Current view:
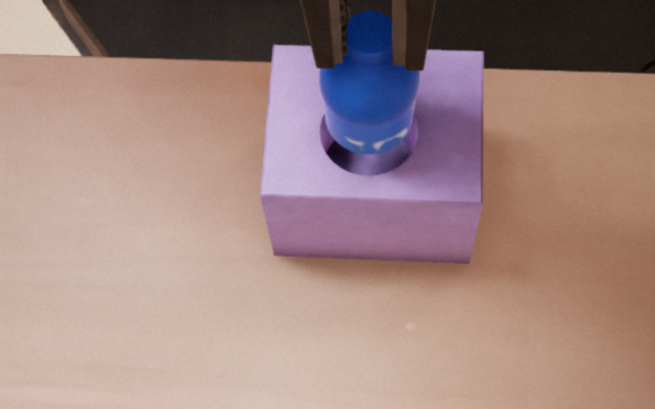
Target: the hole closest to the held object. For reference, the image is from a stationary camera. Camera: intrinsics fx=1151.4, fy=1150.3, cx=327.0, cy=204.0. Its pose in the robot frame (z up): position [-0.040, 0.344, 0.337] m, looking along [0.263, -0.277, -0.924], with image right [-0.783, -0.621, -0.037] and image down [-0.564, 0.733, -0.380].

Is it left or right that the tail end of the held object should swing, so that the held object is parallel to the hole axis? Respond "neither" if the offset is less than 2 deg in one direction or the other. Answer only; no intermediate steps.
neither
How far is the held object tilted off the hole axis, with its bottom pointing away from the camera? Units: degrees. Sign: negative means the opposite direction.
-3
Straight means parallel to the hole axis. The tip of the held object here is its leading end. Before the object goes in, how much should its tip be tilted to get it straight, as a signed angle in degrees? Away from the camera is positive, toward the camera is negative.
+3°
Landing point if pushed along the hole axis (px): (369, 131)
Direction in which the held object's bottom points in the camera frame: [0.03, 0.44, 0.90]
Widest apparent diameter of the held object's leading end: 87 px
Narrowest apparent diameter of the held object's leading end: 75 px
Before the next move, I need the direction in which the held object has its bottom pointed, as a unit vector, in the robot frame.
[-0.03, 0.05, -1.00]
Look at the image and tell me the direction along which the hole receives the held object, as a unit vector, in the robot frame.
[0.00, 0.00, -1.00]
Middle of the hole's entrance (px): (368, 130)
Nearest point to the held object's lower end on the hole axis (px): (368, 117)
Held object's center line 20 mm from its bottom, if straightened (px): (368, 82)
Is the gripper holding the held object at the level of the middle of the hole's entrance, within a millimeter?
No
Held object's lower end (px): (368, 117)
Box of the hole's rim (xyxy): [320, 87, 417, 175]
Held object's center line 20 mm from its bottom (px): (369, 78)
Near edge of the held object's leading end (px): (369, 155)
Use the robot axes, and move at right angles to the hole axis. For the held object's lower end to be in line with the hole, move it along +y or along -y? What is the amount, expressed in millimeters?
0.0 mm
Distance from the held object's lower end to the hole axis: 0.1 mm
